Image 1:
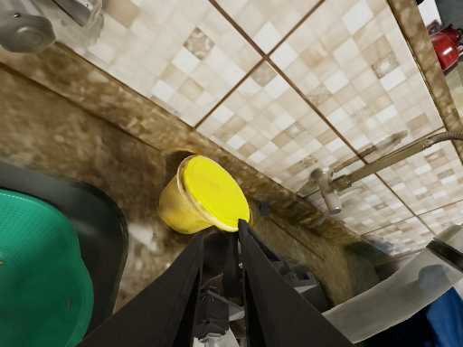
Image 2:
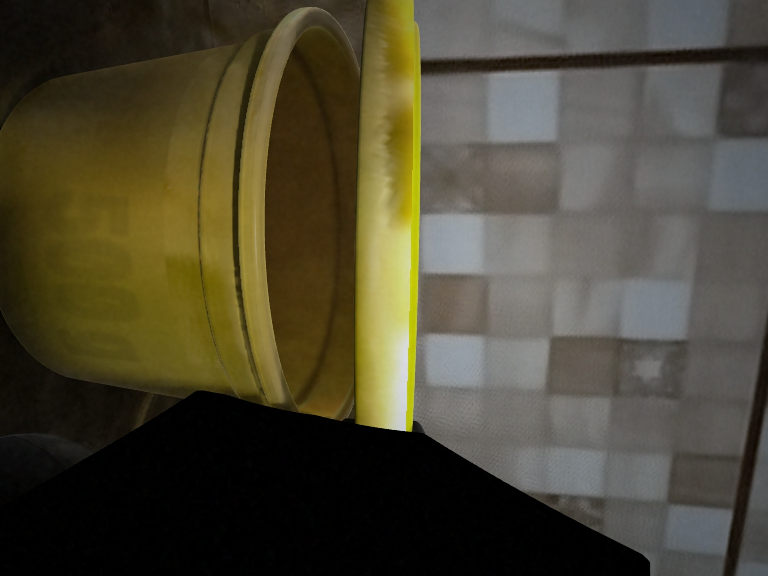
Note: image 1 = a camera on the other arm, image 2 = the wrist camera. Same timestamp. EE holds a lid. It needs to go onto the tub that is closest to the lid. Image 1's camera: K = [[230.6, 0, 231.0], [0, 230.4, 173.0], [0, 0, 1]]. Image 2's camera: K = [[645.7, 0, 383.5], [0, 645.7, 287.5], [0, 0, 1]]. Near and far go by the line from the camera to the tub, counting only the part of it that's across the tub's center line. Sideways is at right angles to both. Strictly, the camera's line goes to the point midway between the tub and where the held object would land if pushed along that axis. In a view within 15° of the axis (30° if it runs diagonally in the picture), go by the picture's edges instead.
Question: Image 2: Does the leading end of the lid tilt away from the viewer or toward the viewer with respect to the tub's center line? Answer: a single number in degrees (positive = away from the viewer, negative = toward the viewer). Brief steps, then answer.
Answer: If it were straight, the lid would be seen about 77° from end-on
It's seen about 88° from end-on
Its tail end leans 88 - 77 = 11° away from the viewer, so its leading end points toward the viewer
Answer: -11
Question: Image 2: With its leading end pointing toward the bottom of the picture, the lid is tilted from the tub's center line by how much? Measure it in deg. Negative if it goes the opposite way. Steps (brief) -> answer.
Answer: Leading end at x=369, y=247
10 mm back along its center line: x=410, y=248
If it were straight, that would be at x=410, y=248
The difference has a component of 0.6 px toward the bottom of the picture
At about 4.13 px/mm, that's 0.6 / 4.13 = 0.1 mm
Its tail end leans asin(0.1 / 10) = 1° that way, so its leading end points toward the top of the picture
Answer: -1
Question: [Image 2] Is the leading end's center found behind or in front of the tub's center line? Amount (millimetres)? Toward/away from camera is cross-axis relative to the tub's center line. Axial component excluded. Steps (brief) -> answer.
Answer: Image 2: leading end at x=369, y=247, tub at x=338, y=231
Image 1: leading end at x=216, y=193, tub at x=211, y=187
Let g be the gap along the axis, d the offset away from image 2's camera, and s the offset downward in image 2
s ≈ 4.2 mm
In image 2 it looks 7.6 mm out along the axis: 0.96 g + 0.27 d = 7.6
In image 1 it looks 10.9 mm across the axis (down is positive): -0.38 d + 0.93 s = 10.9
Solving: g = 13.1 mm, d = -18.4 mm
Answer: in front, 18.4 mm
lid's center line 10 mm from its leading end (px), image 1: x=221, y=189
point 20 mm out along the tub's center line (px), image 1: x=220, y=180
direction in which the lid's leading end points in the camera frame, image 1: [-0.71, 0.59, 0.39]
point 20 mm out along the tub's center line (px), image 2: x=410, y=231
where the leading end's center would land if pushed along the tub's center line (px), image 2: x=318, y=247
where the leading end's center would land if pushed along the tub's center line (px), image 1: x=210, y=197
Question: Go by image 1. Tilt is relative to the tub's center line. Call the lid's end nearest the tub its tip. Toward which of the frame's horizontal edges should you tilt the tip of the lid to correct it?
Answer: Toward the top edge
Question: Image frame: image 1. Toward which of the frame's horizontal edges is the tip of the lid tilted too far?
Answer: Toward the bottom edge
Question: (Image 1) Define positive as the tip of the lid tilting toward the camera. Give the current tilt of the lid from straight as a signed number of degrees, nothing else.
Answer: 10
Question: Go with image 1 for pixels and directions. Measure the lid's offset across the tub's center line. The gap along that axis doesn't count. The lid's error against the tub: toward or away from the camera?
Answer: Toward
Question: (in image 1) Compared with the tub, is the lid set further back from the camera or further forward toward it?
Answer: Further forward
